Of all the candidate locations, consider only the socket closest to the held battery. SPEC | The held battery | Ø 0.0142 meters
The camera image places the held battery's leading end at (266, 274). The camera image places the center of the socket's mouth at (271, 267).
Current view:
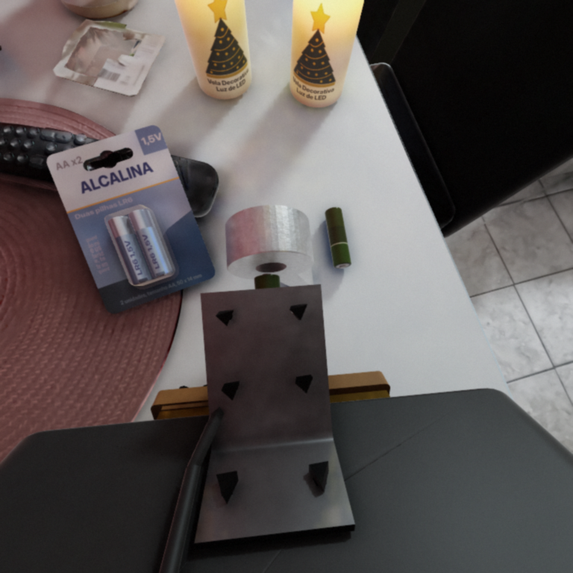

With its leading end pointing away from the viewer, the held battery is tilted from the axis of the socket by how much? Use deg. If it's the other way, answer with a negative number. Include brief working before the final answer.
If it were straight, the held battery would be seen about 73° from end-on
It's seen about 79° from end-on
Its back end leans 79 - 73 = 6° away from the viewer, so its leading end points toward the viewer
Final answer: -6
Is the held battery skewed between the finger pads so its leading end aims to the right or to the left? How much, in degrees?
Left, 1 degree
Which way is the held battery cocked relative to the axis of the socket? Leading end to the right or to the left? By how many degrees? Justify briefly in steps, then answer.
Leading end at (266, 274)
10 mm back along its center line: (268, 291)
If it were straight, that would be at (268, 291)
The difference has a component of 0.1 px to the right
At about 1.82 px/mm, that's 0.1 / 1.82 = 0.1 mm
Its back end leans asin(0.1 / 10) = 1° that way, so its leading end points to the left
Final answer: Left, 1 degree
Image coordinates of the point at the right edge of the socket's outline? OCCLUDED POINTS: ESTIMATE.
(286, 266)
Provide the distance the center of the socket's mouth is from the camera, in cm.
15.6 cm
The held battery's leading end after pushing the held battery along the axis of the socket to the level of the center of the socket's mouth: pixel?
(266, 268)
